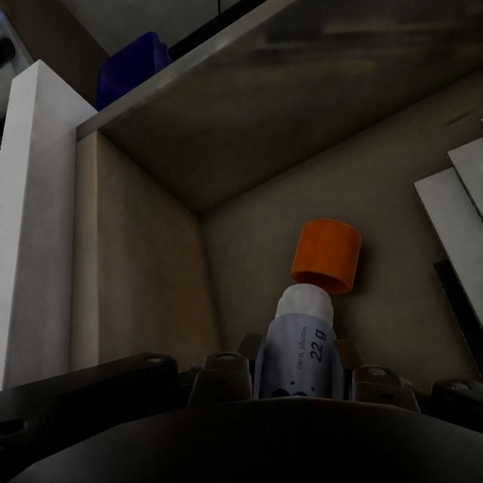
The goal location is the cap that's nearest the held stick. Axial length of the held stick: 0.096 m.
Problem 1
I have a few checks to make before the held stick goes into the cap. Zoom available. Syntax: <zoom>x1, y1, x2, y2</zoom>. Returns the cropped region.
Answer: <zoom>230, 260, 420, 450</zoom>
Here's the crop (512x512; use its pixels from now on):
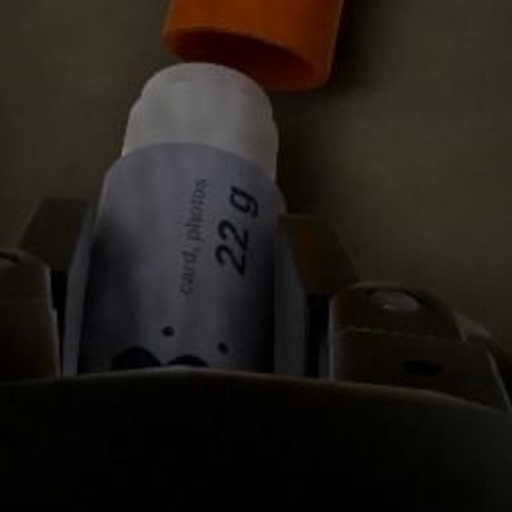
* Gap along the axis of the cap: 0.91 cm
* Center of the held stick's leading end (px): [205, 108]
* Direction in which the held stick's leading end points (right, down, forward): [0.21, -0.65, 0.73]
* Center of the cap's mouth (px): [243, 60]
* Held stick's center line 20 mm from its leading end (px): [191, 211]

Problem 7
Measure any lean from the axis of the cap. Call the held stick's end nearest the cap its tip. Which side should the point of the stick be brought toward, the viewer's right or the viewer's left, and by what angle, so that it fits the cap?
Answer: The viewer's right, 4°

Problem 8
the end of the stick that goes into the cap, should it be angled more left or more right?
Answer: right

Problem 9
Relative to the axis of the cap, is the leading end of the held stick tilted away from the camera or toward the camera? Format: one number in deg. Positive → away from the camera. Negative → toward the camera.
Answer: 26

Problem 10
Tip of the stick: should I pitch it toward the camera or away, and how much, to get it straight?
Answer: Toward, 26°
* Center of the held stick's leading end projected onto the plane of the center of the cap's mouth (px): [218, 54]
